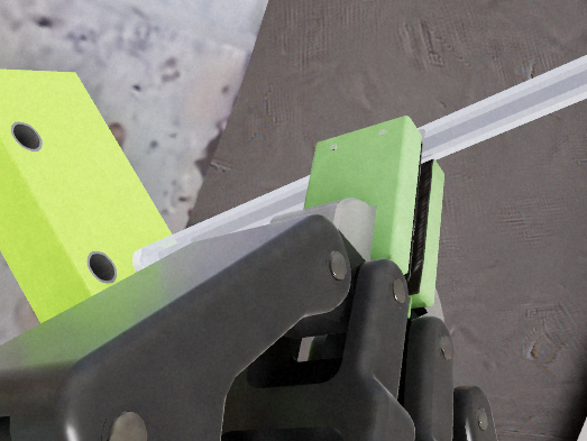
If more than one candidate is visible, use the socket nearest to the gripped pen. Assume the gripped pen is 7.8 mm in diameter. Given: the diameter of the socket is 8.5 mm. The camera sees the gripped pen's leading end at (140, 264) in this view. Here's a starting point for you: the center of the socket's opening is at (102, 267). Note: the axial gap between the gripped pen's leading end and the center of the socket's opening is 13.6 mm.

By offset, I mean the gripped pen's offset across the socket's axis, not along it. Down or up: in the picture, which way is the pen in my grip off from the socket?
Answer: down
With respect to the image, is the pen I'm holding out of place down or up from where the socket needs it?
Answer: down
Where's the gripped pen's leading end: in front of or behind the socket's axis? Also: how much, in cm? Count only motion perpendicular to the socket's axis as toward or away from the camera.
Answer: In front, 0.4 cm
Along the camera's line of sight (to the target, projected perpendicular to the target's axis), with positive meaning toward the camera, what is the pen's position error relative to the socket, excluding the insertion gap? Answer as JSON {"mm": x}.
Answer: {"mm": 4}
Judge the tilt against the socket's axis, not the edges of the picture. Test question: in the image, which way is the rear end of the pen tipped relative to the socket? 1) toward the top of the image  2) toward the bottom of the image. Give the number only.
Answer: 2
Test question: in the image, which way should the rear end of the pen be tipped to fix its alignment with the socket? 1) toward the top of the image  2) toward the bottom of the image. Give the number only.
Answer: 1
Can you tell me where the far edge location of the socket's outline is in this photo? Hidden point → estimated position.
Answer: (110, 261)
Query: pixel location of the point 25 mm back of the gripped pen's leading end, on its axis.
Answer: (216, 232)
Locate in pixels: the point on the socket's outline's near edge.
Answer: (93, 273)
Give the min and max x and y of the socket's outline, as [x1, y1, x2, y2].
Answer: [89, 253, 114, 280]
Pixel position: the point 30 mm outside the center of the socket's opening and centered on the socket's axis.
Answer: (176, 210)
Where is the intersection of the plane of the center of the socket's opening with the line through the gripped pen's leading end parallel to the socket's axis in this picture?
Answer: (107, 288)
